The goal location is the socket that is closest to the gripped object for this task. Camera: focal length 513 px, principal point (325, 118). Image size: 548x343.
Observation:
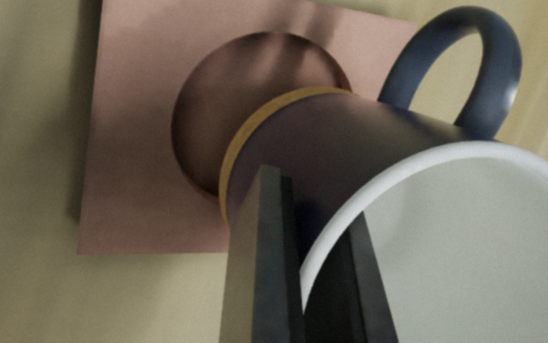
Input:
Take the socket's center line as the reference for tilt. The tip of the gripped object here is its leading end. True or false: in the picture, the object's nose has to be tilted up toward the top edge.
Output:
True
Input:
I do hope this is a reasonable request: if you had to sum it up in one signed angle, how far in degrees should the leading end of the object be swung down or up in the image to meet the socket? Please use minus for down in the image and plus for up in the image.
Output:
+6°
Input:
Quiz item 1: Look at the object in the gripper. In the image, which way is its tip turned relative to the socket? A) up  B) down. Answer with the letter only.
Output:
B
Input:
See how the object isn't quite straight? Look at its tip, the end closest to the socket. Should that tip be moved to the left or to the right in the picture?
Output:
Left
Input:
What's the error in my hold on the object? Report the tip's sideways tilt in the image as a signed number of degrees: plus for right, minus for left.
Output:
3°
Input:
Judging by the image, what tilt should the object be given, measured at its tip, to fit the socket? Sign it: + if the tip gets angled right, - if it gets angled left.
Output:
-3°
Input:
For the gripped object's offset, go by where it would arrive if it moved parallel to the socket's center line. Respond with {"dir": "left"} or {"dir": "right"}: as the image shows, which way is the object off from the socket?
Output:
{"dir": "right"}
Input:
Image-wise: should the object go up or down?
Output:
Up
